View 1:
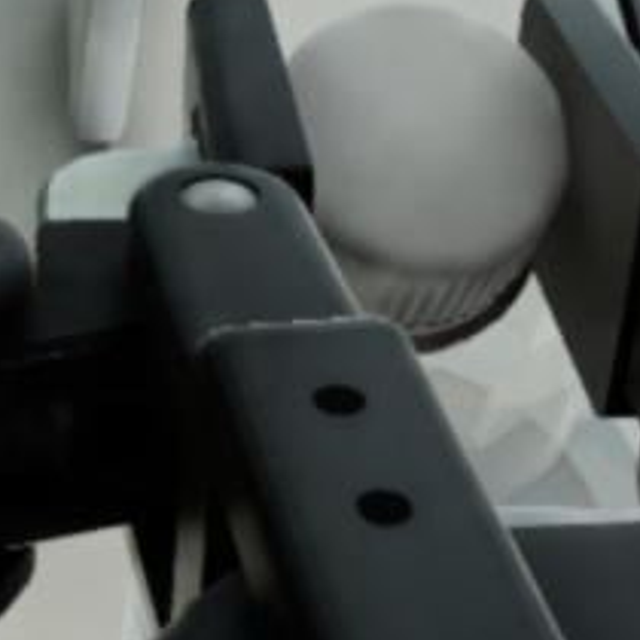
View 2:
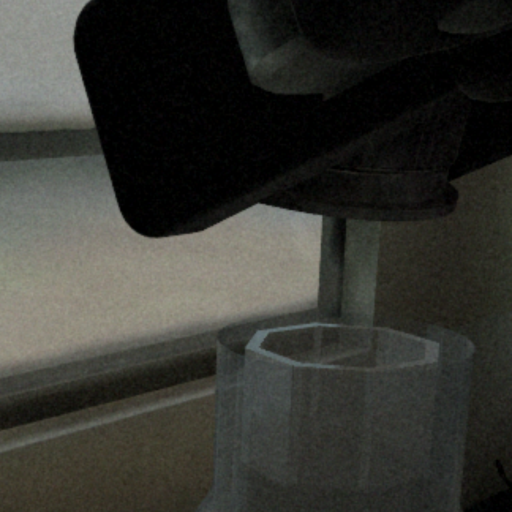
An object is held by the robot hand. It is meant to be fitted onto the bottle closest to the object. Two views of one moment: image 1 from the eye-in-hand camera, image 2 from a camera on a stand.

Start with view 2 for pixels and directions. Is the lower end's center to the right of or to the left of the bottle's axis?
left

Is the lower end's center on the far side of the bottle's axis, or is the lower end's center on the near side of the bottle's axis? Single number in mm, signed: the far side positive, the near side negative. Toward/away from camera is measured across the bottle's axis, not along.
-11.2

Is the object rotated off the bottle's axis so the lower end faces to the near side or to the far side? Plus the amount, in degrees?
6° to the far side

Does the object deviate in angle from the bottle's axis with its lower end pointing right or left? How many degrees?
8° left
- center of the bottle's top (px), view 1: (470, 293)
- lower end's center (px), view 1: (388, 214)
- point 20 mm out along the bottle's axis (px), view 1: (510, 170)
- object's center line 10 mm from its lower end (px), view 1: (408, 164)
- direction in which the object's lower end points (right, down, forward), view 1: [-0.05, 0.54, 0.84]
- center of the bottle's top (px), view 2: (343, 345)
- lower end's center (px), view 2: (308, 183)
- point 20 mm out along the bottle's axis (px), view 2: (354, 157)
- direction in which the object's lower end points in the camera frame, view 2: [-0.13, 0.90, 0.41]
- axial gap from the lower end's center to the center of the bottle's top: 18.5 mm
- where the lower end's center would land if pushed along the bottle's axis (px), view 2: (299, 370)
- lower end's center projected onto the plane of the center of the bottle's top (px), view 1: (359, 326)

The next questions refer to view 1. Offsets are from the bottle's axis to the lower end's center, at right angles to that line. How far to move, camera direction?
7.4 mm away from the camera.
